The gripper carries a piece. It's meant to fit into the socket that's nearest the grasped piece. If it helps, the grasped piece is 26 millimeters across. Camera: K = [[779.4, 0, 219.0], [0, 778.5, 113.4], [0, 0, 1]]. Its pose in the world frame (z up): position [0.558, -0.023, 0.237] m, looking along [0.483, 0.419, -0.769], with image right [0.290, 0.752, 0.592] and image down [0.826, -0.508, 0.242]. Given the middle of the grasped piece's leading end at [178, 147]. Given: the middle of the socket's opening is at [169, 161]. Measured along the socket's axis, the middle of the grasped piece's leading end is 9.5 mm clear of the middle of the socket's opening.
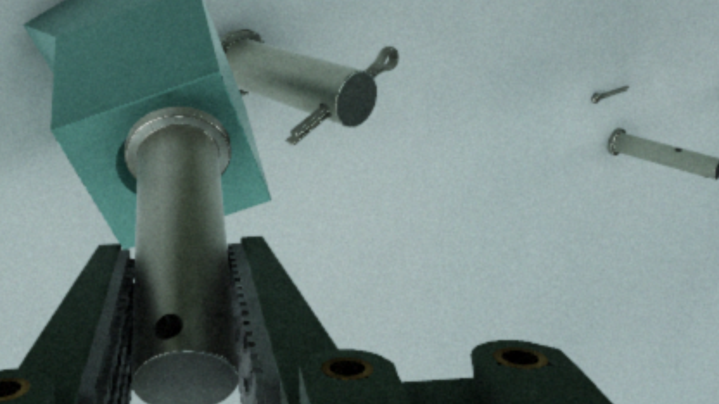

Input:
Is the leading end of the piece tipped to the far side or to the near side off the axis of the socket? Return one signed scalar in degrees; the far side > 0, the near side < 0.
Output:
-1
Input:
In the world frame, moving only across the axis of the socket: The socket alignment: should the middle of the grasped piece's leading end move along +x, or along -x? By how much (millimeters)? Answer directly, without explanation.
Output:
+x, 11.5 mm
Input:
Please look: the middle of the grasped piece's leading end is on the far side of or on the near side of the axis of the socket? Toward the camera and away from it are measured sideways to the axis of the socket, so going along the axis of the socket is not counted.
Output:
near side
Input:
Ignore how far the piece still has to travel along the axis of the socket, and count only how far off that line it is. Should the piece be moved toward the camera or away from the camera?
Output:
away from the camera
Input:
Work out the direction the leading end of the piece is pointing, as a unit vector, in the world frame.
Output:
[-0.15, 0.60, -0.79]
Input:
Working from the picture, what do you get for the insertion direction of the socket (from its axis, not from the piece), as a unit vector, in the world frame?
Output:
[-0.15, 0.53, -0.83]
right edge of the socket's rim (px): [222, 154]
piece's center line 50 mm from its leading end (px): [183, 312]
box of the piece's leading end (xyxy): [125, 105, 230, 185]
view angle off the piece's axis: 40°
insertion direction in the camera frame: [-0.14, -0.59, 0.79]
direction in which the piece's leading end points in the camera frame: [-0.06, -0.61, 0.79]
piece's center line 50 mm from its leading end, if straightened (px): [202, 307]
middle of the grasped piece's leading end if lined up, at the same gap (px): [172, 185]
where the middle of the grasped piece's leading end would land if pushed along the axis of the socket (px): [174, 123]
